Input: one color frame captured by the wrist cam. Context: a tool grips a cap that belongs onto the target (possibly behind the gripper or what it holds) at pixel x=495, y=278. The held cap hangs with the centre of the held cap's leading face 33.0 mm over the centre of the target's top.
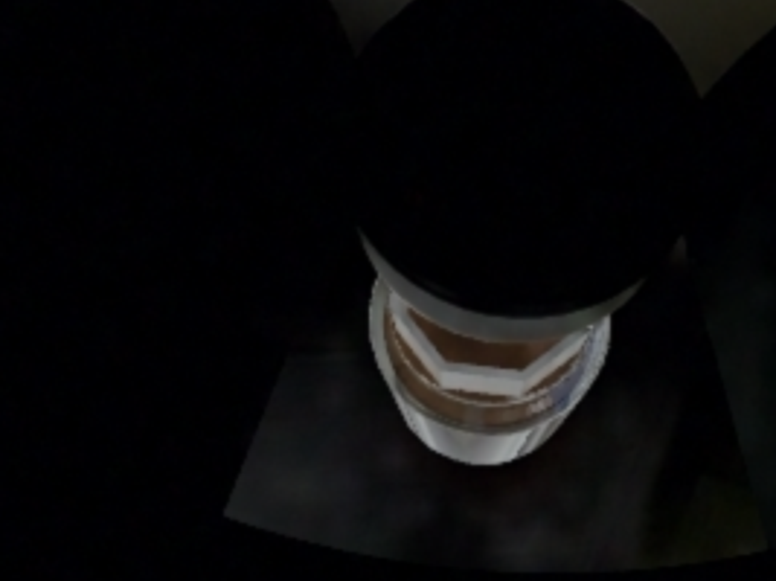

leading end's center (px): (514, 184)
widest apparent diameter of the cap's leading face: 321 px
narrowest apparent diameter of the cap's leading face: 303 px
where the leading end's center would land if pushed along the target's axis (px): (501, 265)
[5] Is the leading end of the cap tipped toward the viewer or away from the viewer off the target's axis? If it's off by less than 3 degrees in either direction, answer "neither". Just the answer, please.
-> away
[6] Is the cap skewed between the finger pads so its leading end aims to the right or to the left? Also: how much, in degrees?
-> 0 degrees
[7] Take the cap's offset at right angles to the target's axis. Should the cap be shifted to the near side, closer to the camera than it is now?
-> Yes
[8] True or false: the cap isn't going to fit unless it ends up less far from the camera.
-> True
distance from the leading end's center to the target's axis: 2 mm
